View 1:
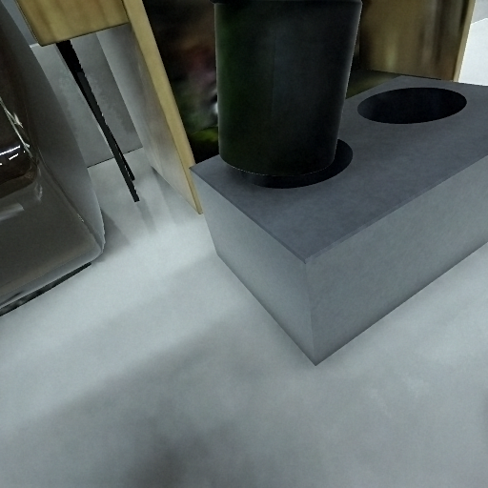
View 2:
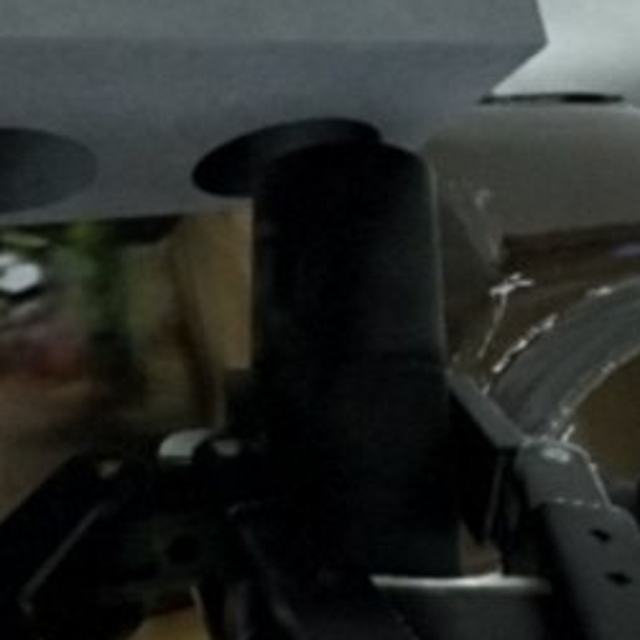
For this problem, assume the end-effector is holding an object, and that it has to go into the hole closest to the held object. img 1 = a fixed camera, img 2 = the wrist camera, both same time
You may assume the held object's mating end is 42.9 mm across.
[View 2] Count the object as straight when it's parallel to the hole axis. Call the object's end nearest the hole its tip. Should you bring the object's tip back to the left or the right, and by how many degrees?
The left, 10°
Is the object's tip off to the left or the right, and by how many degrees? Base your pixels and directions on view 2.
The right, 10°
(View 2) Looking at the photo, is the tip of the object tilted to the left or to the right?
To the right.
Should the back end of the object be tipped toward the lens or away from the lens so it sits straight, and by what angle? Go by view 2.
Away from the lens, 8°
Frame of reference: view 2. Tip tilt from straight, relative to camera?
8° away from the camera.
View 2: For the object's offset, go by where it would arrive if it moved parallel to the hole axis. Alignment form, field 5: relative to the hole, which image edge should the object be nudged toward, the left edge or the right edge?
Left edge
